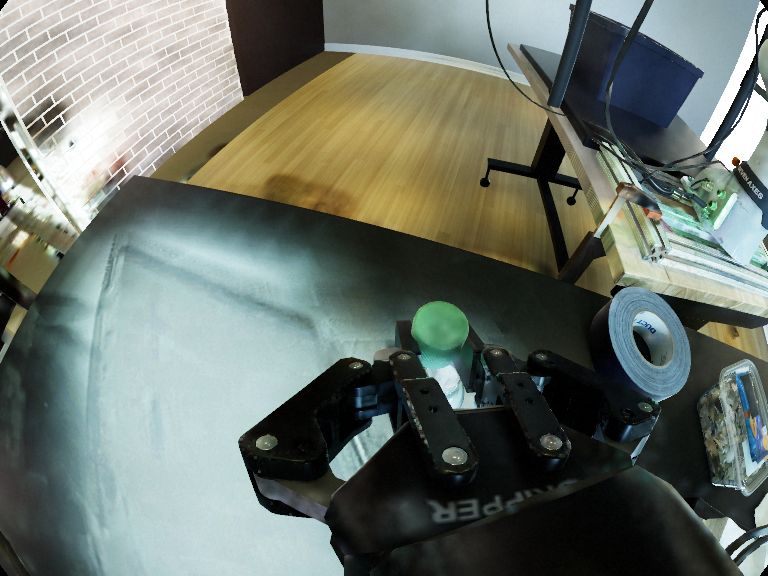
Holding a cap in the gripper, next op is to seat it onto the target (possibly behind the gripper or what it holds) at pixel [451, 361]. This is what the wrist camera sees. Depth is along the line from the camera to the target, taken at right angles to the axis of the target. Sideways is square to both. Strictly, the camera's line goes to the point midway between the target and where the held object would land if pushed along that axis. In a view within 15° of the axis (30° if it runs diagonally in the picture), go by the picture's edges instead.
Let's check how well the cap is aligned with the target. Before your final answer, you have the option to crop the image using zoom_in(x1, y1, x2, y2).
zoom_in(340, 250, 490, 400)
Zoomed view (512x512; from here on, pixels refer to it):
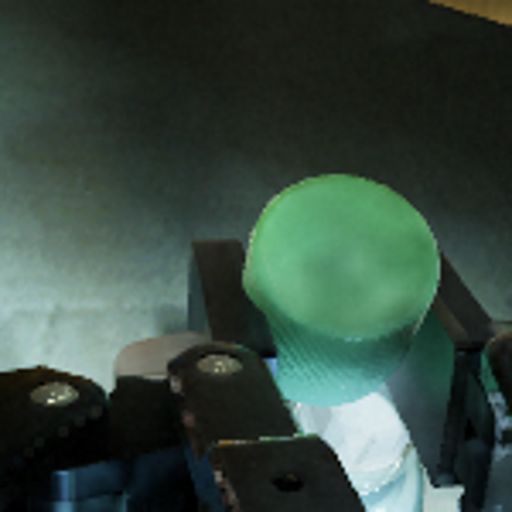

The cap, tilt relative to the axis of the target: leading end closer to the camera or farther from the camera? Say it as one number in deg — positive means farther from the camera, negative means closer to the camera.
-2

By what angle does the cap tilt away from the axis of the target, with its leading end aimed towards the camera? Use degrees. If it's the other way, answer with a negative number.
2
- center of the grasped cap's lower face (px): (320, 328)
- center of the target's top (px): (380, 380)
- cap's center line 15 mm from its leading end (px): (337, 280)
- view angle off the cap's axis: 27°
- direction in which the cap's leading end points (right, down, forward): [-0.03, 0.58, 0.81]
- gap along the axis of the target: 21.7 mm
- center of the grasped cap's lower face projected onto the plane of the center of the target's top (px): (299, 380)
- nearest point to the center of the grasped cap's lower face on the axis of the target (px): (410, 329)
